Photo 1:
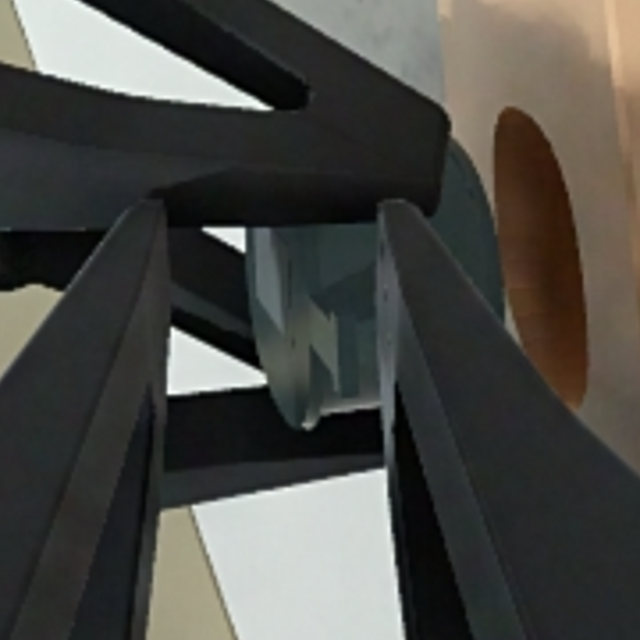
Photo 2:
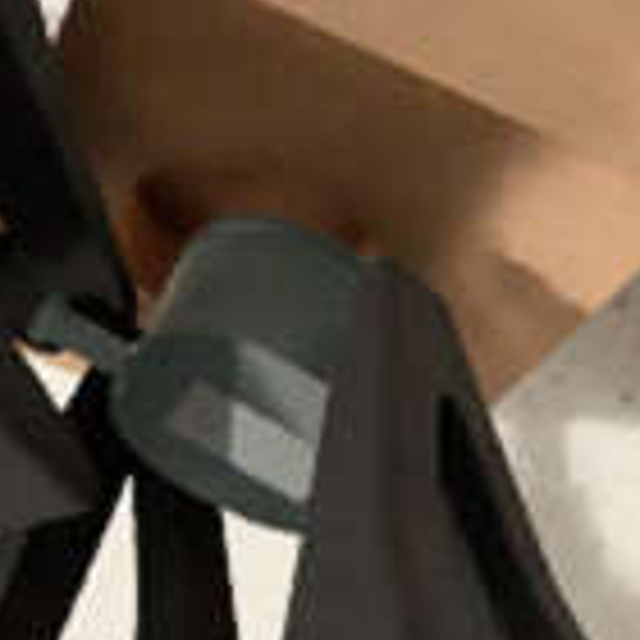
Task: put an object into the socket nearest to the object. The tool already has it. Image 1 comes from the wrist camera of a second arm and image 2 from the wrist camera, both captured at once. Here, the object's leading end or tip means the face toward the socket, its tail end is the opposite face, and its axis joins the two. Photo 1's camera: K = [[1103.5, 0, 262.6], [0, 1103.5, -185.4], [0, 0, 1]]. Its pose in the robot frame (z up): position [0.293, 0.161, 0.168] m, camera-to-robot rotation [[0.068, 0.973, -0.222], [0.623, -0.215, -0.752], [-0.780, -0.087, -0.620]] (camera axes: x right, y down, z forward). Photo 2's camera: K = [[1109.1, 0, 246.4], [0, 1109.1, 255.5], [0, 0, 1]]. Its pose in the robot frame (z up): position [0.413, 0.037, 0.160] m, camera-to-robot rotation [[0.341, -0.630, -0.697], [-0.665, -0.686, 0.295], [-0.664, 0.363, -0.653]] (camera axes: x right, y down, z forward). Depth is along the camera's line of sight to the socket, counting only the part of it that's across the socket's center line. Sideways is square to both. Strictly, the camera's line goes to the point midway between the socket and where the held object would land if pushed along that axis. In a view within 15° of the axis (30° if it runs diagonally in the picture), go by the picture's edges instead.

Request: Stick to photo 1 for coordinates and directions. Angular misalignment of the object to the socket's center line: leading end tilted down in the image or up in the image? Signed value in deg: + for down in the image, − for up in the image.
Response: -1
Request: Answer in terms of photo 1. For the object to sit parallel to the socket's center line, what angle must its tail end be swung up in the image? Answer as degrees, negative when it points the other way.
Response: 1
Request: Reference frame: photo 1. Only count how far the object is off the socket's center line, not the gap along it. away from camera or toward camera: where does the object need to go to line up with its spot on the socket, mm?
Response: toward camera, 8.1 mm
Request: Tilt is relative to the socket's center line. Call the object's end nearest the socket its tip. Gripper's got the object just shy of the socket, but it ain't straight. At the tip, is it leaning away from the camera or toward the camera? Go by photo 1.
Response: Away
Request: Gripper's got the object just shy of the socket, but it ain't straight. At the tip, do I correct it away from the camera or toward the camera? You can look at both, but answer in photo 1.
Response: Toward
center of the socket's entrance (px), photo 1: [533, 248]
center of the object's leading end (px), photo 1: [445, 253]
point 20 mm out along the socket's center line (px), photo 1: [349, 262]
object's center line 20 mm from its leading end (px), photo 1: [274, 272]
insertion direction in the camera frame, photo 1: [1.00, -0.06, 0.04]
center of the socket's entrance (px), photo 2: [243, 255]
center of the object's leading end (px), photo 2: [298, 317]
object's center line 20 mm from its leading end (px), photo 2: [252, 440]
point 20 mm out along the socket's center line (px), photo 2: [220, 377]
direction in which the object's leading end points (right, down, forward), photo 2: [0.29, -0.64, 0.71]
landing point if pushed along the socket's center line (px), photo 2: [304, 270]
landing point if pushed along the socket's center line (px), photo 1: [516, 248]
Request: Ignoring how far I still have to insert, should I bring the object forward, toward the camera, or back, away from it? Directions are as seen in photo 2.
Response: I should bring it forward.
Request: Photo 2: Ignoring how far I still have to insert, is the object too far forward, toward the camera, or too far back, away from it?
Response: It's too far back.
